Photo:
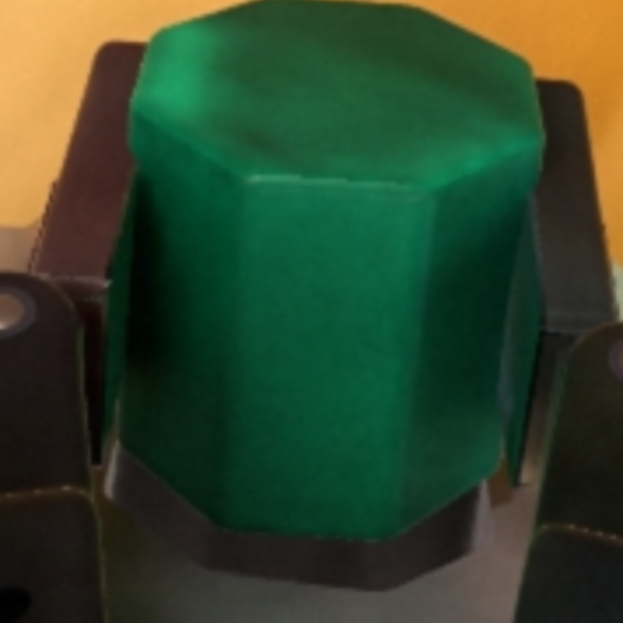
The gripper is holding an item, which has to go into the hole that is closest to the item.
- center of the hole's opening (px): x=302, y=477
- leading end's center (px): x=311, y=410
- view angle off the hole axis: 62°
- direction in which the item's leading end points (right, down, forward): [-0.09, 0.94, 0.34]
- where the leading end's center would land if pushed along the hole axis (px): x=301, y=476

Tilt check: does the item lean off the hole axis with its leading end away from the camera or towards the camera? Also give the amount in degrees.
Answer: away, 12°

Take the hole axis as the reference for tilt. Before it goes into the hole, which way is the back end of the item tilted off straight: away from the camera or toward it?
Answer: The back end is tilted 12° toward the camera.
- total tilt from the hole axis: 12°
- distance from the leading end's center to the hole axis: 0 mm
